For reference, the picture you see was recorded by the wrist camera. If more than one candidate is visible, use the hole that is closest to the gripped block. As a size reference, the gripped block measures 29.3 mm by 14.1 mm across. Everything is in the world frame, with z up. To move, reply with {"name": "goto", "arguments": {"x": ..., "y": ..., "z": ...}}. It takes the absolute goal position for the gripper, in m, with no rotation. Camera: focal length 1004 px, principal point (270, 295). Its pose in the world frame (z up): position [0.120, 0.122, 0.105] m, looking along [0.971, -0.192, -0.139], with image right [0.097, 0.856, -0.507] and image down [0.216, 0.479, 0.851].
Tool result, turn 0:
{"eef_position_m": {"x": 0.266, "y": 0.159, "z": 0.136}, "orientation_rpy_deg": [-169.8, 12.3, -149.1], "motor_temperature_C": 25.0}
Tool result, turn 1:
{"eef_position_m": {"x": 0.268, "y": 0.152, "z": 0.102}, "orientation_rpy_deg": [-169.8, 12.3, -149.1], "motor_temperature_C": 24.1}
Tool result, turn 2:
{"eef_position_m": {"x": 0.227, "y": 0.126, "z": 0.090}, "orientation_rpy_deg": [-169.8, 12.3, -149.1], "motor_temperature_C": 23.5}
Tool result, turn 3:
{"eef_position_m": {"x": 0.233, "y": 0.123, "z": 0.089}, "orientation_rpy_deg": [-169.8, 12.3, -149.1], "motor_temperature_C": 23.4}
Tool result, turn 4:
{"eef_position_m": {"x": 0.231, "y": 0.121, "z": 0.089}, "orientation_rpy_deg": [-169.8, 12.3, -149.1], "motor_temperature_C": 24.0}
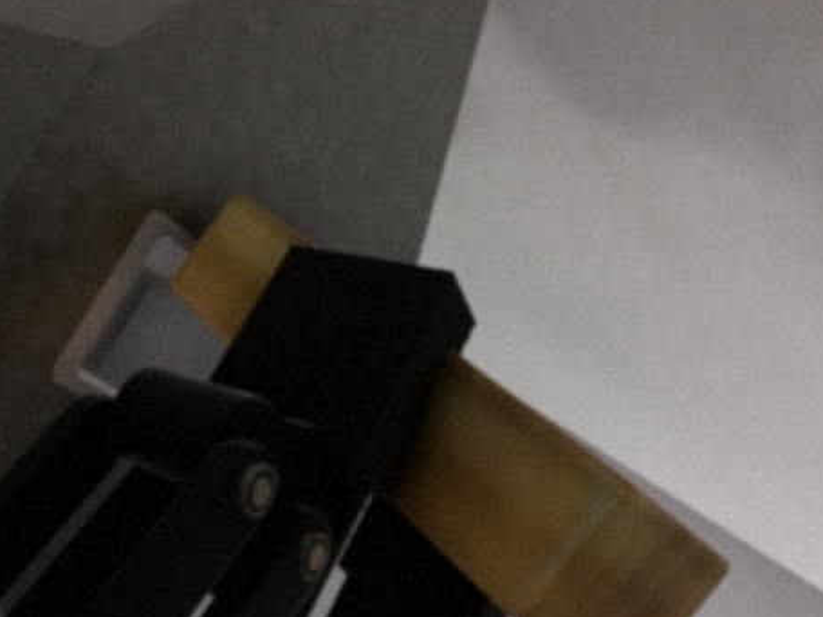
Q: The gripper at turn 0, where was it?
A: {"x": 0.266, "y": 0.159, "z": 0.136}
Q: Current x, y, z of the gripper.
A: {"x": 0.231, "y": 0.121, "z": 0.089}
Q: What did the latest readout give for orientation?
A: [-169.8, 12.3, -149.1]
